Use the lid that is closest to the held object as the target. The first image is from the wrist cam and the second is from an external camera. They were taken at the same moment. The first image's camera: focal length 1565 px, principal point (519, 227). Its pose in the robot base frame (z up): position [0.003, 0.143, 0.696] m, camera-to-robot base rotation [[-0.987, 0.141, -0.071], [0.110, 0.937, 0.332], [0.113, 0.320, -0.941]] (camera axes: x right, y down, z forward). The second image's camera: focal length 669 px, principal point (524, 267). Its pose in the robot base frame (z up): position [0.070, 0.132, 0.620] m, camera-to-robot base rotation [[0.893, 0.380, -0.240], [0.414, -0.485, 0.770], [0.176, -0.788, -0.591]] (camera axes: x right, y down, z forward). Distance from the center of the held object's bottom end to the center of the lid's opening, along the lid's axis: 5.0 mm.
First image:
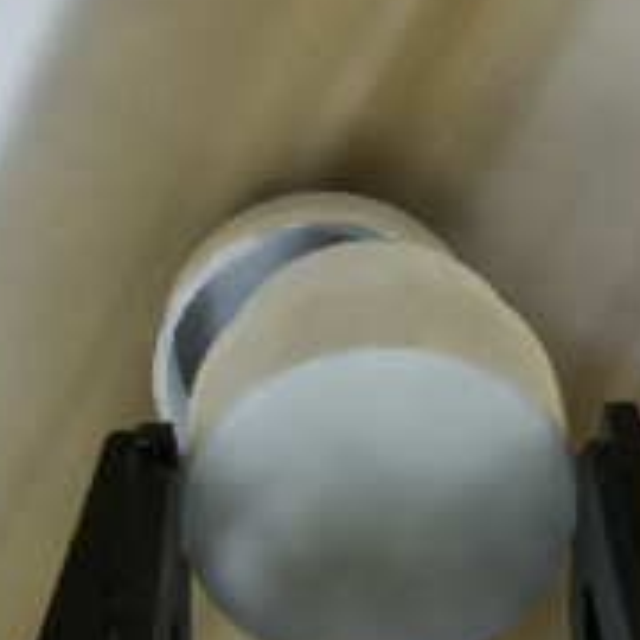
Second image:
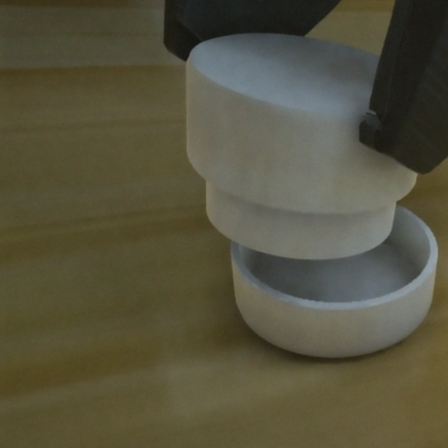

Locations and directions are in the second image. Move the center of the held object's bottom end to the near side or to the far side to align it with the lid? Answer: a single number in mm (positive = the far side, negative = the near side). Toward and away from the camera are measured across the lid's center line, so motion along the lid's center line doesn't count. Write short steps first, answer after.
The second image: leading end at (303, 211), lid at (338, 242)
The first image: leading end at (373, 373), lid at (323, 380)
Let g be the gap along the axis, d the offset away from the second image's camera, and s the offset to the right in the second image
s ≈ -5.6 mm
In the second image it looks 4.9 mm out along the axis: 0.81 g + 0.59 d + 0.02 s = 4.9
In the first image it looks 4.9 mm across the axis (right is positive): 0.74 d - 0.67 s = 4.9
Solving: g = 5.1 mm, d = 1.6 mm
=> -1.6
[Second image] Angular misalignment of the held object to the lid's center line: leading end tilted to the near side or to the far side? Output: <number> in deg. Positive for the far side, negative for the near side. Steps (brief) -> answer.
Leading end at (303, 211)
20 mm back along its center line: (313, 94)
If it were straight, that would be at (300, 97)
The difference has a component of 4.9 px to the far side
At about 2.86 px/mm, that's 4.9 / 2.86 = 1.7 mm
Its rear end leans asin(1.7 / 20) = 5° that way, so its leading end points to the near side
=> -5
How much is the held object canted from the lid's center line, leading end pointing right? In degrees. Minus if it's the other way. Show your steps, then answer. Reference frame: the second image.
Leading end at (303, 211)
20 mm back along its center line: (313, 94)
If it were straight, that would be at (300, 97)
The difference has a component of 12.7 px right
At about 7.13 px/mm, that's 12.7 / 7.13 = 1.8 mm
Its rear end leans asin(1.8 / 20) = 5° that way, so its leading end points left
=> -5
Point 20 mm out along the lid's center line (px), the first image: (322, 473)
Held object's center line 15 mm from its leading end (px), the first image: (378, 460)
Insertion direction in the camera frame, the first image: [-0.11, -0.32, 0.94]
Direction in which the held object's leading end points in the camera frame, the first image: [-0.11, -0.43, 0.89]
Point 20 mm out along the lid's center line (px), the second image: (340, 135)
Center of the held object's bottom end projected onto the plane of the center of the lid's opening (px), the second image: (304, 236)
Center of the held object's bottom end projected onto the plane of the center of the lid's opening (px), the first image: (372, 352)
